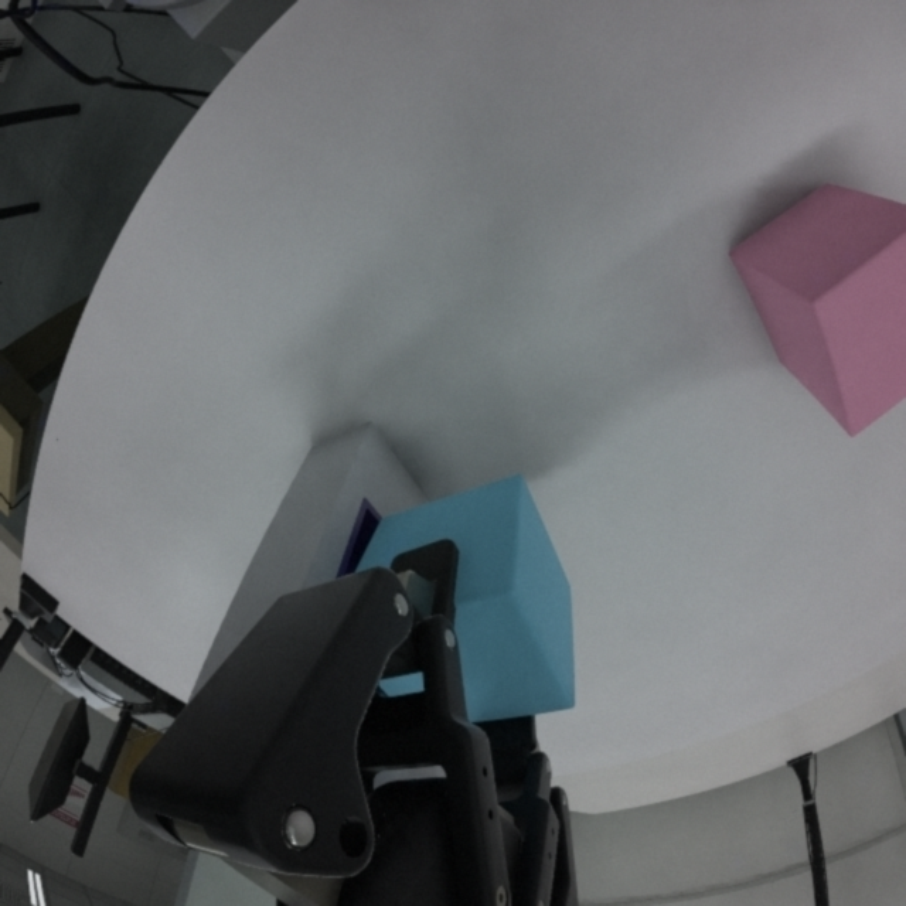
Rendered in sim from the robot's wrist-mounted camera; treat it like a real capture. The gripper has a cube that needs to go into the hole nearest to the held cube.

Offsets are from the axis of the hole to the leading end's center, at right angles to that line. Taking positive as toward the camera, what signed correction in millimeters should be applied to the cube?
-5.2 mm
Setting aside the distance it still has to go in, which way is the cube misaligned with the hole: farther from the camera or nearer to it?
Nearer
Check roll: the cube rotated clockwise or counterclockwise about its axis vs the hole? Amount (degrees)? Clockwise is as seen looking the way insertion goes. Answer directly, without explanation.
11° clockwise
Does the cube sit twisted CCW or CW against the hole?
It sits twisted 11° CW.
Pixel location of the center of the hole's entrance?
[393, 611]
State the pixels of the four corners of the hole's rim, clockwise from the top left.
[366, 506], [439, 591], [421, 711], [324, 639]
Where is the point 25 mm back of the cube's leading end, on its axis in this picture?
[456, 610]
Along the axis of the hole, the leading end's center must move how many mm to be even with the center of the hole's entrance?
4.7 mm
